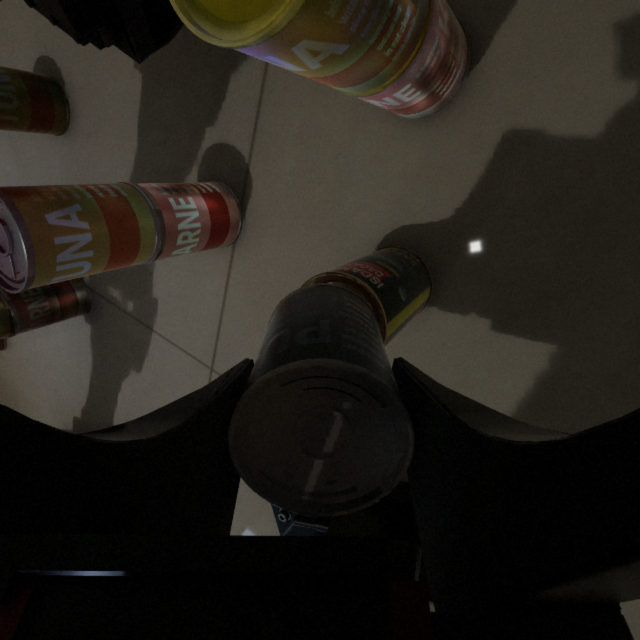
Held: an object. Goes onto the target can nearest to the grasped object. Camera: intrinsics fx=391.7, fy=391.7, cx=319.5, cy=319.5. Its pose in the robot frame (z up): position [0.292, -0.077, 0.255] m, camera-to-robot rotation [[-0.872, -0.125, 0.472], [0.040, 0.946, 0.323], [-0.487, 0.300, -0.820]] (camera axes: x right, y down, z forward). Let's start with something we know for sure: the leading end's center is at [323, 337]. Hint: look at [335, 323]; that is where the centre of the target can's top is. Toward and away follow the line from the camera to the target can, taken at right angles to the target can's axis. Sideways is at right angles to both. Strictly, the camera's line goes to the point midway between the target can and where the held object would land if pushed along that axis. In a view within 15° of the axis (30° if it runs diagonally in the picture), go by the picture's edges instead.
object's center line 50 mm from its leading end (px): [321, 392]
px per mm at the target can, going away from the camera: 1.7
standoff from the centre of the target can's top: 14.1 mm
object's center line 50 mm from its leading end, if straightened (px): [258, 382]
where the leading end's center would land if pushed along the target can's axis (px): [336, 328]

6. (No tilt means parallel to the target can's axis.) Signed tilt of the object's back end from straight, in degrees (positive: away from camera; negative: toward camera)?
-21.7°

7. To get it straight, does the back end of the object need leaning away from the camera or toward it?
Away from the camera

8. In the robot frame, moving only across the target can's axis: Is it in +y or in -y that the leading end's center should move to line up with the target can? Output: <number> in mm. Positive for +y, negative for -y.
-2.3

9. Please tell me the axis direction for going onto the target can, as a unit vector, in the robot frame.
[0.00, 0.00, -1.00]

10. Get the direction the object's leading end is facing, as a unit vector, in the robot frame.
[0.47, -0.03, -0.88]

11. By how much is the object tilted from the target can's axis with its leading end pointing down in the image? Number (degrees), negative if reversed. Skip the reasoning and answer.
-18.1

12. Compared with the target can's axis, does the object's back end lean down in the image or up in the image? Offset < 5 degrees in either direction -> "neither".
down
